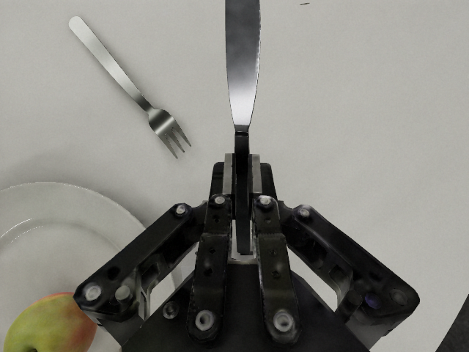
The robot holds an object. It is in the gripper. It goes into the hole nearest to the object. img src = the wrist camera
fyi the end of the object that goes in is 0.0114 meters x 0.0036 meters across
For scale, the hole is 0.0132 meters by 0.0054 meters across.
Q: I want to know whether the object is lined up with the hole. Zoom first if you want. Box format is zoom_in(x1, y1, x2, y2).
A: zoom_in(190, 180, 290, 280)
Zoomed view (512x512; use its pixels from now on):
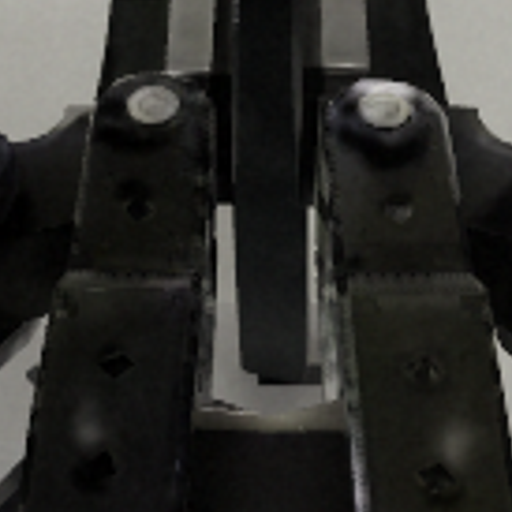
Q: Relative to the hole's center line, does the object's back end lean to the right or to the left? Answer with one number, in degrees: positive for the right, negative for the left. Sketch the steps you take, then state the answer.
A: Leading end at [274, 370]
50 mm back along its center line: [272, 143]
If it were straight, that would be at [272, 107]
The difference has a component of 0.5 px to the right
At about 6.78 px/mm, that's 0.5 / 6.78 = 0.1 mm
Its back end leans asin(0.1 / 50) = 0° that way
=> 0
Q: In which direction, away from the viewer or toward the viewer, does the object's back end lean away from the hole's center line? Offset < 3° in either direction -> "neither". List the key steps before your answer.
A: If it were straight, the object would be seen about 49° from end-on
It's seen about 39° from end-on
Its back end leans 49 - 39 = 10° toward the viewer, so its leading end points away from the viewer
=> Toward
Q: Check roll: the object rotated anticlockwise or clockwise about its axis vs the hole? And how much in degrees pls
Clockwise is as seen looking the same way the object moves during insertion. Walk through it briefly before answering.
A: Across its leading end, its midline runs from [242, 364] to [307, 375]
Matched to the hole, that would run from [241, 370] to [307, 370]
So it's rolled about 12° clockwise
=> 12° clockwise
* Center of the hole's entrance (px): [297, 374]
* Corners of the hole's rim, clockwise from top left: [258, 363], [336, 364], [338, 386], [257, 386]
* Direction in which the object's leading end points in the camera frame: [0.03, 0.82, 0.57]
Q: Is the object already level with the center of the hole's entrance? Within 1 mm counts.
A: Yes
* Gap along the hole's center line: 0.5 mm
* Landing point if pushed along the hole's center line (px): [274, 372]
